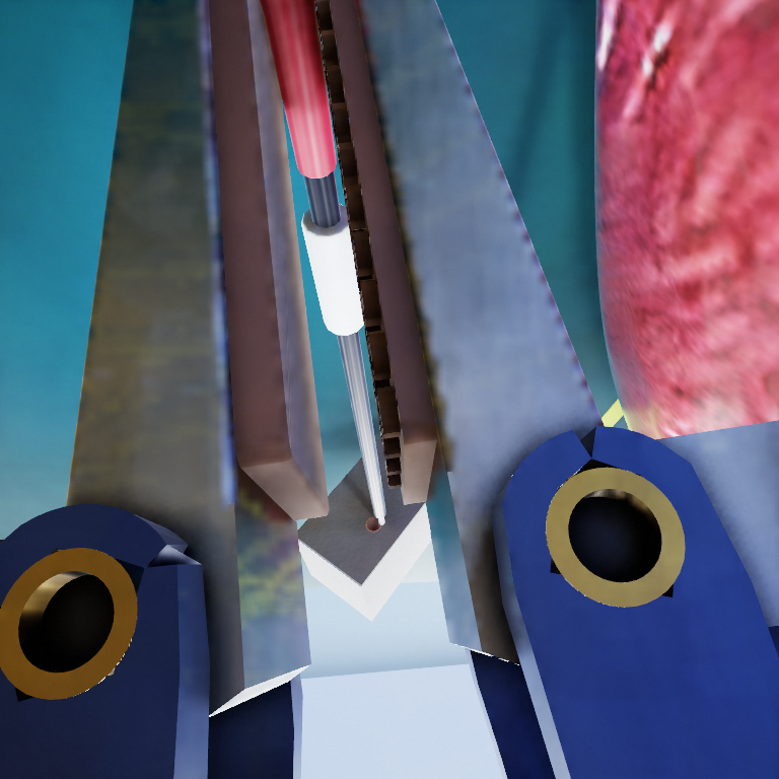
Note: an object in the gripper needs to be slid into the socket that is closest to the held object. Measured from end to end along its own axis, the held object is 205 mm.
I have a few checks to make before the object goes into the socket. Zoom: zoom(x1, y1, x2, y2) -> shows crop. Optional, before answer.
zoom(320, 450, 430, 560)
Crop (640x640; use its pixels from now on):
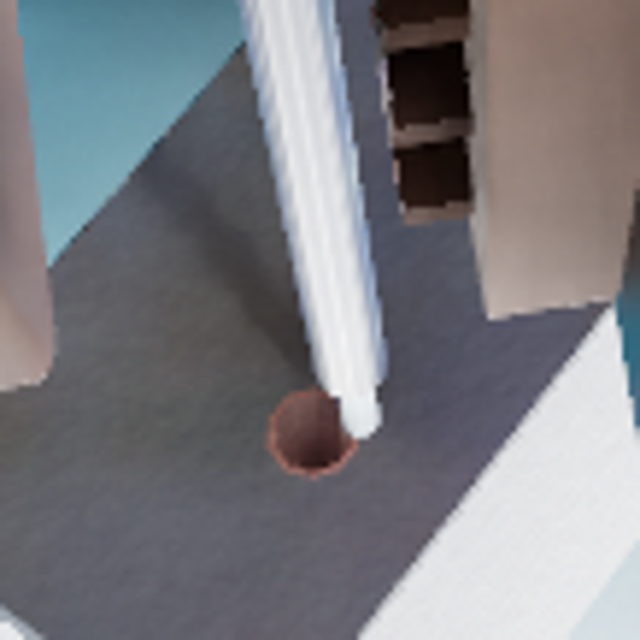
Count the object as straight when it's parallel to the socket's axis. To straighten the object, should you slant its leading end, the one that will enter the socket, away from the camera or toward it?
toward
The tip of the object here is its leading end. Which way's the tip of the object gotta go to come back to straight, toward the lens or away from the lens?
Toward
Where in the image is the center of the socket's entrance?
(313, 432)
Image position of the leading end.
(360, 418)
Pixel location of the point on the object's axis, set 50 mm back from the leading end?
(303, 98)
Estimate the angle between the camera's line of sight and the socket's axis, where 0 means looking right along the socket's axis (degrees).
25°
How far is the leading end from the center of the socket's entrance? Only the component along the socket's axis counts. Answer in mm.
1.1 mm
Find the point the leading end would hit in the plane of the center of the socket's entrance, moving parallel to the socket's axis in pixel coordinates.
(361, 425)
